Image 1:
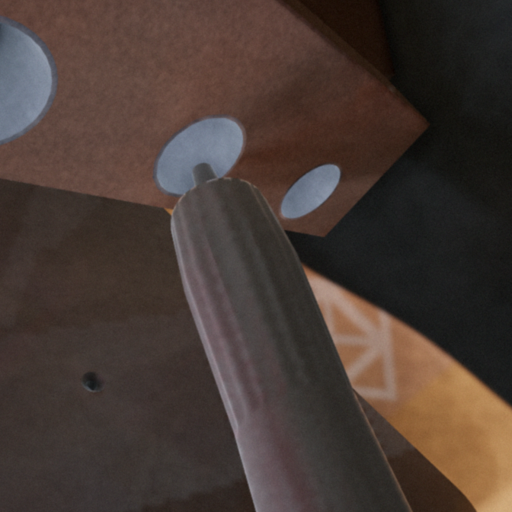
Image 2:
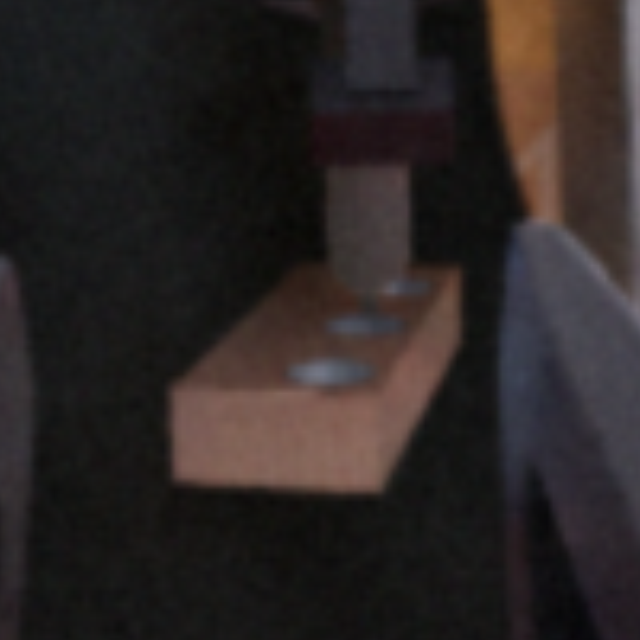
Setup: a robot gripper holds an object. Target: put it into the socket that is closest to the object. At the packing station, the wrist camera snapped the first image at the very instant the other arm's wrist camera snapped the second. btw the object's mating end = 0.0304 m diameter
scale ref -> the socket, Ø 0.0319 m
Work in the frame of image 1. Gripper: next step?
Swing the object's back end 11° right and 16° farther from the camera, pivoting on its leading end. Shift the object 2.4 mm right and 0.9 mm farther from the camera. Then push it straight in.
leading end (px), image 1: (202, 171)
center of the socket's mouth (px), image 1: (201, 157)
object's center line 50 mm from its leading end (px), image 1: (246, 287)
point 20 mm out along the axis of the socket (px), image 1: (234, 201)
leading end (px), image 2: (369, 314)
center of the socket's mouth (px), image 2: (366, 325)
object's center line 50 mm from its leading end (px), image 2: (367, 209)
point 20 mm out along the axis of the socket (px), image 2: (365, 278)
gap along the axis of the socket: 5.2 mm
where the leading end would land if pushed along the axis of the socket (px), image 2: (369, 326)
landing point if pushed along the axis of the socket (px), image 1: (194, 160)
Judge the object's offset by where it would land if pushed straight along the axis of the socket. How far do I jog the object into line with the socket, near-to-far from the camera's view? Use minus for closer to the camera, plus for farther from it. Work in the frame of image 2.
+2.1 mm
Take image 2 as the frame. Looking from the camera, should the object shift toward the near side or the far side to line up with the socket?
Far side
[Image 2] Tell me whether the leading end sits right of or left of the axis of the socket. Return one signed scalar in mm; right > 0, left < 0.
+1.5
